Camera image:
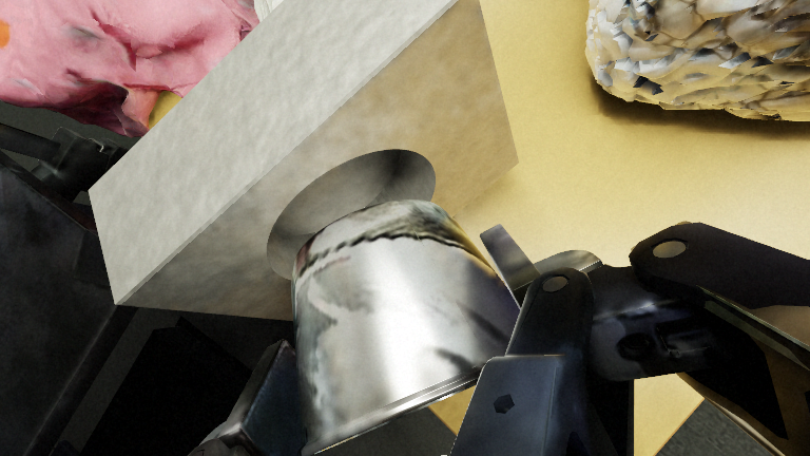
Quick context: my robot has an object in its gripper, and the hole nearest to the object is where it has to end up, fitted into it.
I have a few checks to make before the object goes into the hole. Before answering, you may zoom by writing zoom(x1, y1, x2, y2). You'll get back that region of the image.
zoom(110, 16, 550, 456)
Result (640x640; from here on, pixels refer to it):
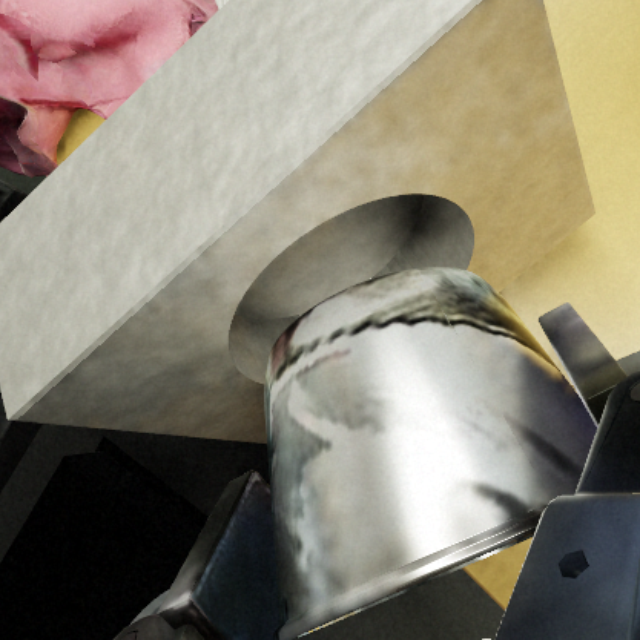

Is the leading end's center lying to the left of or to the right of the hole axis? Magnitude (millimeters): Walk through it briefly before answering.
Leading end at (382, 331), hole at (362, 301)
Gap along the axis ≈ 10.4 mm
Pushed straight in, it lands at (362, 301)
Its miss has a component of 0.1 px to the left
Scale that way ≈ 3.92 px/mm
Offset = 0.1 / 3.92 = 0.0 mm
Answer: 0.0 mm

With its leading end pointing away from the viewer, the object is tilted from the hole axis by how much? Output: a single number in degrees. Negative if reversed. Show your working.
If it were straight, the object would be seen about 63° from end-on
It's seen about 66° from end-on
Its rear end leans 66 - 63 = 3° away from the viewer, so its leading end points toward the viewer
Answer: -3

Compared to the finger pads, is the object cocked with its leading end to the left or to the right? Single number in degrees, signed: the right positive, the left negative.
1

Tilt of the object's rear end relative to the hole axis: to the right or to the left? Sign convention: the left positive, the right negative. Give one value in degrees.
11

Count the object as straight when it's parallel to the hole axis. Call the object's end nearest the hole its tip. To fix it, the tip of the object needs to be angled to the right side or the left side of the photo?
It needs to be angled to the left side.

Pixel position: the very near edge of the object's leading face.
(348, 282)

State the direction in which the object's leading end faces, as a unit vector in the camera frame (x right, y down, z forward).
[-0.36, -0.83, 0.42]

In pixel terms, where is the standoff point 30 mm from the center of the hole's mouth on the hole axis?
(423, 394)

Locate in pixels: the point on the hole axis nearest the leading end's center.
(382, 331)

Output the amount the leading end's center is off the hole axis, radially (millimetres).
0.2
